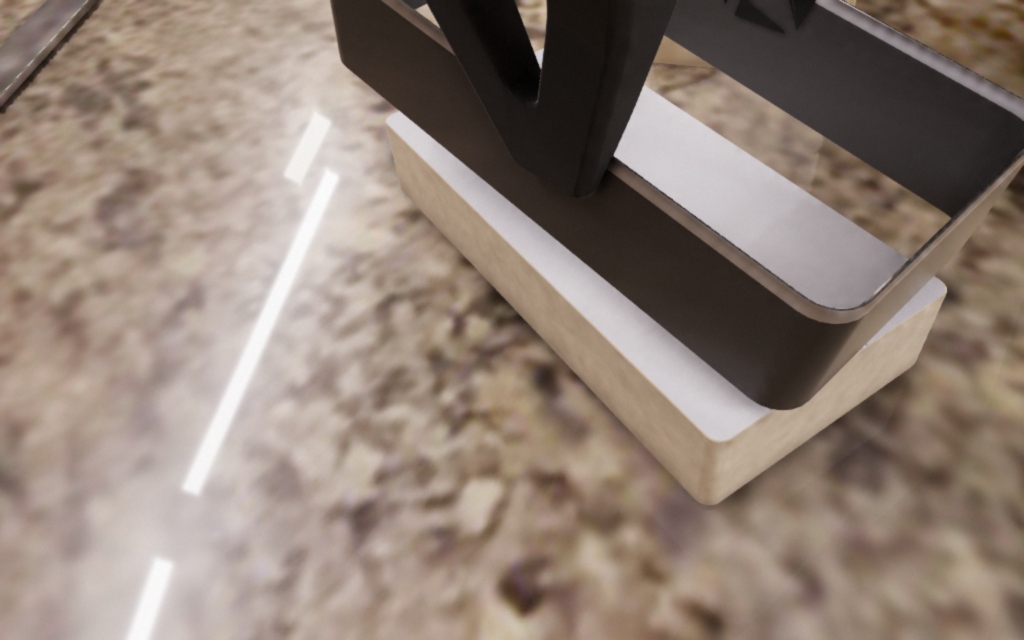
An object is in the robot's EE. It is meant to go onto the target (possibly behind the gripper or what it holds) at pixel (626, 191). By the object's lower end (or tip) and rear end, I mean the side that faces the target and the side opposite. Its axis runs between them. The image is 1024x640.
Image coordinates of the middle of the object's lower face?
(629, 135)

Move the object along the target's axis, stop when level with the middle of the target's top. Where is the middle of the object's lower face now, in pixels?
(627, 191)

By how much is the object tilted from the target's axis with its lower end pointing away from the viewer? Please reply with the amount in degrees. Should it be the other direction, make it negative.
6.5

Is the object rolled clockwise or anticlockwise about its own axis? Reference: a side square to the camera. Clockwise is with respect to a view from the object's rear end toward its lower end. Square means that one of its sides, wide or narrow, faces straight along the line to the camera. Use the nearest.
clockwise

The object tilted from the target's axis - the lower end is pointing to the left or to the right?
left

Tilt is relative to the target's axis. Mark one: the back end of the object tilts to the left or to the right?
right

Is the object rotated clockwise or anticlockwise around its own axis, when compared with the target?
anticlockwise

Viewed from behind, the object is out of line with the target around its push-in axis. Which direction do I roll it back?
Clockwise

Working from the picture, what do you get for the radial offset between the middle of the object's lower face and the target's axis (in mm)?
0.2 mm
